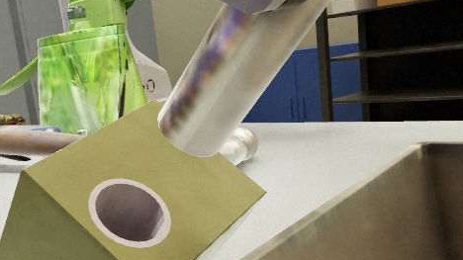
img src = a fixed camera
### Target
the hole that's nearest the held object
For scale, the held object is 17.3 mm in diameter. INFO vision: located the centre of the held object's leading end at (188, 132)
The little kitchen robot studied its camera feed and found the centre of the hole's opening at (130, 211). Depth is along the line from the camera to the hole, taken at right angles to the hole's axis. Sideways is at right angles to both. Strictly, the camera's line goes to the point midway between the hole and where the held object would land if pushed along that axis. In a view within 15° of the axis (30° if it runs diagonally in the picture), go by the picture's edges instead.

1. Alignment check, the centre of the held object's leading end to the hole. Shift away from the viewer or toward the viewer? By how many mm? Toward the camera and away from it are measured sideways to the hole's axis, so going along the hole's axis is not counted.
toward, 7.7 mm
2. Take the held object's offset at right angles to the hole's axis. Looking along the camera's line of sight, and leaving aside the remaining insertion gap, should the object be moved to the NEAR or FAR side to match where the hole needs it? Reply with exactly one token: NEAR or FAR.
NEAR
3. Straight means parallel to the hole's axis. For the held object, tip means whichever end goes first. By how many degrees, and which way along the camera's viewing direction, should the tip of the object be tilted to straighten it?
3° away from the camera
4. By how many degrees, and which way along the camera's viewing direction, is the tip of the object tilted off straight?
3° toward the camera
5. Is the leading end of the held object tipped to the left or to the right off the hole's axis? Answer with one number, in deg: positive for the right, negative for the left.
-3
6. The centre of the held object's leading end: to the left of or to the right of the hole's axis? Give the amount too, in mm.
right, 3.0 mm
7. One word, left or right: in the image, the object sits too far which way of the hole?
right
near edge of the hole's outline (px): (116, 235)
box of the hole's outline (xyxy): [95, 183, 164, 241]
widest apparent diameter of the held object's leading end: 71 px
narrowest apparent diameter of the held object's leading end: 40 px
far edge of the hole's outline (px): (143, 189)
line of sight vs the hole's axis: 44 degrees
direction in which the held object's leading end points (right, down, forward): [-0.39, 0.64, 0.67]
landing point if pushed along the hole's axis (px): (150, 199)
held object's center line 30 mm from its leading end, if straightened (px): (249, 27)
